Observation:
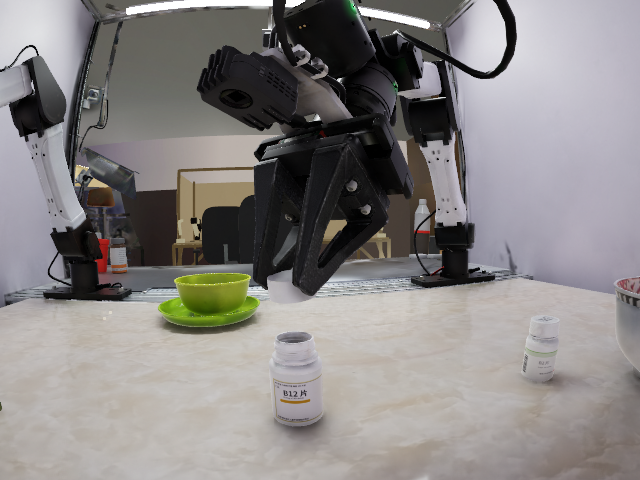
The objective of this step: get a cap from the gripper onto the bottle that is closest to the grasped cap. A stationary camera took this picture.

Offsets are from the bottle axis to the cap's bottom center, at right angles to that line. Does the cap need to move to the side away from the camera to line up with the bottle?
Yes
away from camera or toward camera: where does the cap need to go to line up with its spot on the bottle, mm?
away from camera, 4.9 mm
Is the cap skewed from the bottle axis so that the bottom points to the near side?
no
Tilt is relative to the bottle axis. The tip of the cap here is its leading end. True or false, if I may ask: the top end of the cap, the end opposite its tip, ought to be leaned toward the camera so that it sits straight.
False
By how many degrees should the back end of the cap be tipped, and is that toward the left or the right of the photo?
5°, toward the right.
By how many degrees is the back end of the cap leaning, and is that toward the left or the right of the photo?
5°, toward the left.
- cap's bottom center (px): (293, 295)
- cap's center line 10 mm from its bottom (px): (291, 279)
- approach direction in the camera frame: [0.02, 1.00, 0.03]
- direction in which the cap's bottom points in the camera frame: [0.10, 0.99, 0.13]
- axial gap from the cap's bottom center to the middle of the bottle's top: 27.4 mm
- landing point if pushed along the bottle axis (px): (295, 339)
